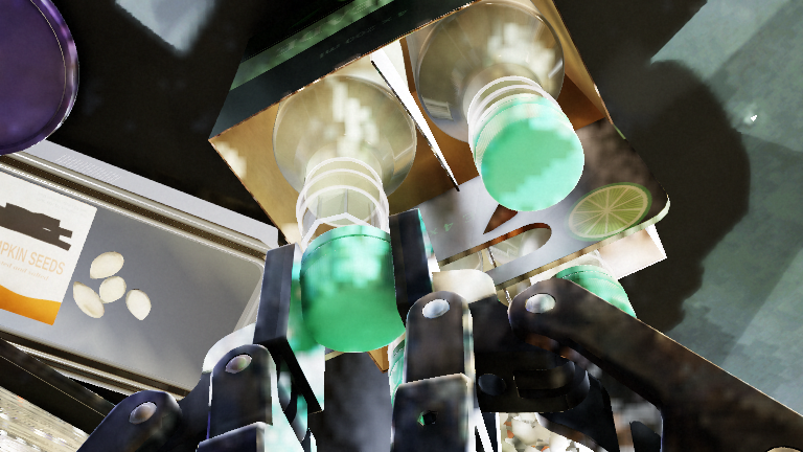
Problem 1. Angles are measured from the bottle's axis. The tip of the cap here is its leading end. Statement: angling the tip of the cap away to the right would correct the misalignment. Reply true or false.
true
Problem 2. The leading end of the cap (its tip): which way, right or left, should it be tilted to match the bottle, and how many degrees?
Right, 5°
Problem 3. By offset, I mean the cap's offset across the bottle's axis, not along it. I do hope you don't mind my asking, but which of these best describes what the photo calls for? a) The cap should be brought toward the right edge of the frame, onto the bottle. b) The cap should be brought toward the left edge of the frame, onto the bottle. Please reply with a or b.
b
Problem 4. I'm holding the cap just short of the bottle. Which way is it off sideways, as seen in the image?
Right.
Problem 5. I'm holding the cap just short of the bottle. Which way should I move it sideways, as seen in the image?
Left.
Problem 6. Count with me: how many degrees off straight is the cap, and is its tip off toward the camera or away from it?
12 degrees, toward the camera.
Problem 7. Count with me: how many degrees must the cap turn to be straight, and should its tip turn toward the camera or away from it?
12 degrees, away from the camera.
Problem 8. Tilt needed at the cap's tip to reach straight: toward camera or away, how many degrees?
Away, 12°
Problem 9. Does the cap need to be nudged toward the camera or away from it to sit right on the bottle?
Away from it
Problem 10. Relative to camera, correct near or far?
Far
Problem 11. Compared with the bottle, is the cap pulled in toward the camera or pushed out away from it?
Pulled in
